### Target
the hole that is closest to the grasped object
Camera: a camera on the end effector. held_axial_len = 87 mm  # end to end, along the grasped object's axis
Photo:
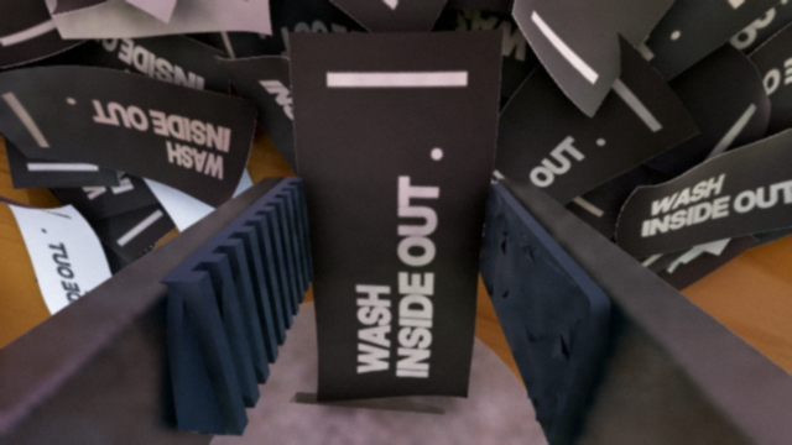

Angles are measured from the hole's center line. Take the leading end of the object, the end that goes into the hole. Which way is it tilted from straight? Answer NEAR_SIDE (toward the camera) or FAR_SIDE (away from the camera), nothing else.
NEAR_SIDE

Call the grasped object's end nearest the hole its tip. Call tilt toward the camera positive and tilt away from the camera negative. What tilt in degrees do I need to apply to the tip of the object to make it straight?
-4°

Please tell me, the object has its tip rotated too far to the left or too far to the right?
Too far to the right.

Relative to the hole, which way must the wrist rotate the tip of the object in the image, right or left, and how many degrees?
Left, 8 degrees

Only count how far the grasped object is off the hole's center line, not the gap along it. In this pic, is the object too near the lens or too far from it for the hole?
Too far

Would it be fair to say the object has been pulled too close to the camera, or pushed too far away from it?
pushed

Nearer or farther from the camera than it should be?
farther

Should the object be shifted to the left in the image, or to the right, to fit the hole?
It should be shifted to the left.

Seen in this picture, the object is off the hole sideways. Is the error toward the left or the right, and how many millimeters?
Toward the right, 6.1 mm
